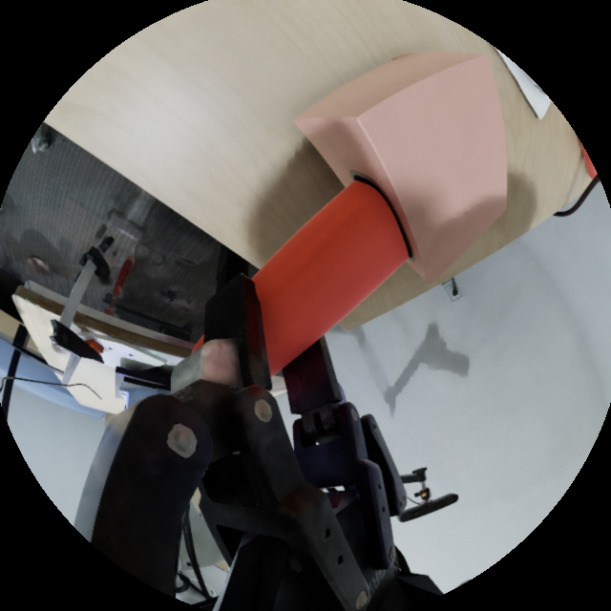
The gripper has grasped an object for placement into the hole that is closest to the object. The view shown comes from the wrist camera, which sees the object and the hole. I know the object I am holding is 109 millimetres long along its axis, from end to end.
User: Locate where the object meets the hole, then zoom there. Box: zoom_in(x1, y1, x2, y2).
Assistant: zoom_in(230, 90, 520, 380)
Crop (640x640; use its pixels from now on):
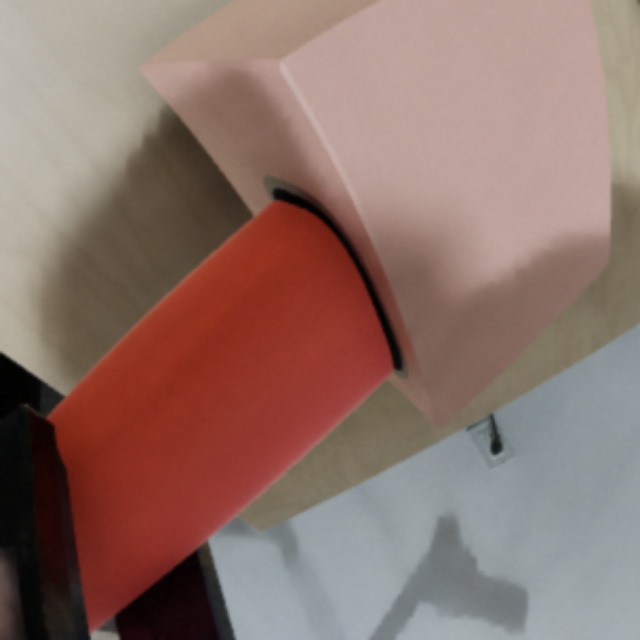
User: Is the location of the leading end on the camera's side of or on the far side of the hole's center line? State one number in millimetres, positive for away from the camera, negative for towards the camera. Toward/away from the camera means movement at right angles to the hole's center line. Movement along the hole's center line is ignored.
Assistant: -2
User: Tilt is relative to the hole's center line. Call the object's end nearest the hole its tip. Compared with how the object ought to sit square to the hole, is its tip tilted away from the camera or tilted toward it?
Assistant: Away from the camera
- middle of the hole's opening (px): (345,286)
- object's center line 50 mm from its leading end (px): (129,488)
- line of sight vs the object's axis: 72°
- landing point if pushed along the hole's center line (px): (348,286)
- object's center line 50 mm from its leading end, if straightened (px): (128,477)
